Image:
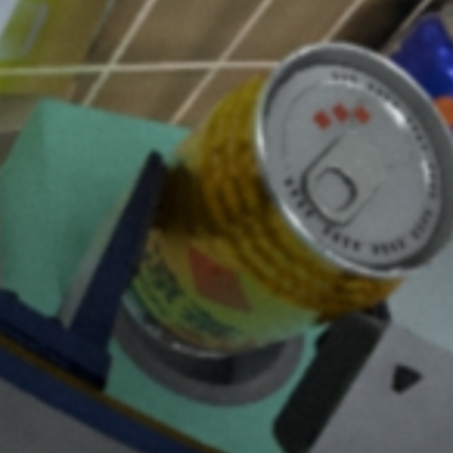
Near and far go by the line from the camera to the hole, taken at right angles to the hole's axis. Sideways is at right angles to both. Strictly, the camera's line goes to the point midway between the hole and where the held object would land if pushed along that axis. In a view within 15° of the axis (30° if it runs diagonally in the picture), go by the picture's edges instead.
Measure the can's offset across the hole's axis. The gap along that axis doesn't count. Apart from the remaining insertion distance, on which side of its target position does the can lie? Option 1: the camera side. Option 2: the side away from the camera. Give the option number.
1
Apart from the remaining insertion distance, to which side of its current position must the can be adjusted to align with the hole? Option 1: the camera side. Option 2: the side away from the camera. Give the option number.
2
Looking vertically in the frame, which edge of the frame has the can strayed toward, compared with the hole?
The top edge
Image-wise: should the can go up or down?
Down
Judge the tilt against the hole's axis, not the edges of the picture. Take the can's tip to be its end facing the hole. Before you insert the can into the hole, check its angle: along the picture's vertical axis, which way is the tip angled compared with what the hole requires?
Up
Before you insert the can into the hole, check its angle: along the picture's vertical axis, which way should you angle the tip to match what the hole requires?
Down
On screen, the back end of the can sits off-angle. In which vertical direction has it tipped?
Down
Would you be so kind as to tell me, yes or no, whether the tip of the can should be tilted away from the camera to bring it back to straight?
No
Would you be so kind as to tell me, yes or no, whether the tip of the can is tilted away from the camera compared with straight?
Yes
